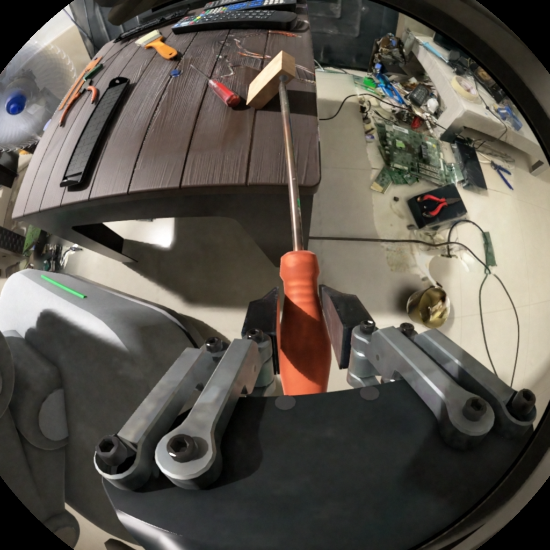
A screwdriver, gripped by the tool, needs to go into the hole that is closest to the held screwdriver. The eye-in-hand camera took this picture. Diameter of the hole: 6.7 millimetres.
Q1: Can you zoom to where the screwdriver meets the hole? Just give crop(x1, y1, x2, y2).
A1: crop(240, 40, 340, 140)
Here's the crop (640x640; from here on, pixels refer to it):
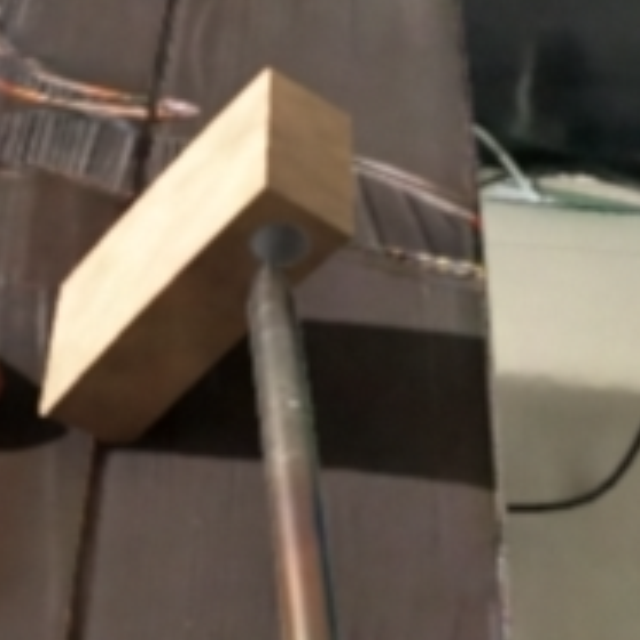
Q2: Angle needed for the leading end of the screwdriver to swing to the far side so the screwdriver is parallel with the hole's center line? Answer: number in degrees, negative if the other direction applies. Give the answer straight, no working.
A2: 2
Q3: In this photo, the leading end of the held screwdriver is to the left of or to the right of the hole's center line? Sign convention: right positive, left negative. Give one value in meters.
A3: -0.002
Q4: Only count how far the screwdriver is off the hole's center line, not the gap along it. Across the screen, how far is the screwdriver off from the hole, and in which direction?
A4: 2 mm to the left
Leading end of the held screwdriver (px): (266,259)
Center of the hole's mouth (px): (279,244)
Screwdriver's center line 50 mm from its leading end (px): (301,533)
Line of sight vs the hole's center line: 35°
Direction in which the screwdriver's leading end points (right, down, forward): [-0.06, -1.00, 0.07]
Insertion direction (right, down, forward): [0.04, -0.99, 0.11]
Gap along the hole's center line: 0.003 m
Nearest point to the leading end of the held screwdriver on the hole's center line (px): (279,256)
